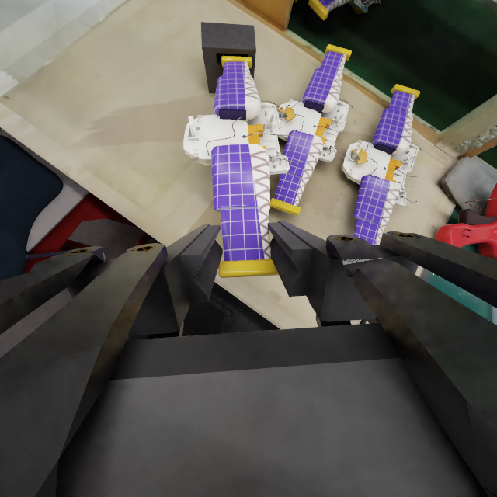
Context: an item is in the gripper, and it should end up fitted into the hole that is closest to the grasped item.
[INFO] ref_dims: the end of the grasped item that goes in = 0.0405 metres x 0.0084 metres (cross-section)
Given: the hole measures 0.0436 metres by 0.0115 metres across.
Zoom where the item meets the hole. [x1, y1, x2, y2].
[170, 20, 330, 180]
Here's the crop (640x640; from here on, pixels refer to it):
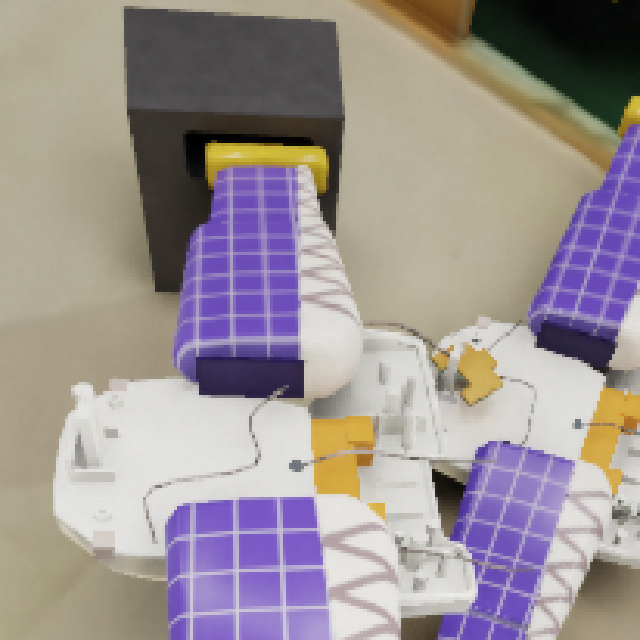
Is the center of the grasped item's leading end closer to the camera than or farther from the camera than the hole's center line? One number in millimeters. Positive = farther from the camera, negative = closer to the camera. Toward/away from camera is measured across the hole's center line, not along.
0.0
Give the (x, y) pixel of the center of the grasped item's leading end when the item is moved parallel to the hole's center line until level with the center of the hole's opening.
[266, 157]
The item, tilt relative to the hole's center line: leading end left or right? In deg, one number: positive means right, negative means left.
+0.4
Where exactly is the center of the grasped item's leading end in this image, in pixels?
[266, 161]
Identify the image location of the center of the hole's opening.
[249, 158]
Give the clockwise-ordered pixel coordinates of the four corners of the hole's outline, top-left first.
[182, 131], [314, 137], [311, 183], [186, 178]
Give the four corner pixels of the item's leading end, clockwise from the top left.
[205, 139], [326, 145], [324, 182], [208, 176]
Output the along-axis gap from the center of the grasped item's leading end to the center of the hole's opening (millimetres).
1.8 mm
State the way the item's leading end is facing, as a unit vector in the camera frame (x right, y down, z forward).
[-0.06, -0.93, 0.37]
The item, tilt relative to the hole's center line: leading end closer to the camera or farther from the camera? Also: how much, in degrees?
Farther, 13.4°
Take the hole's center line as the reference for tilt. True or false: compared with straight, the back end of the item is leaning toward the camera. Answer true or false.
true
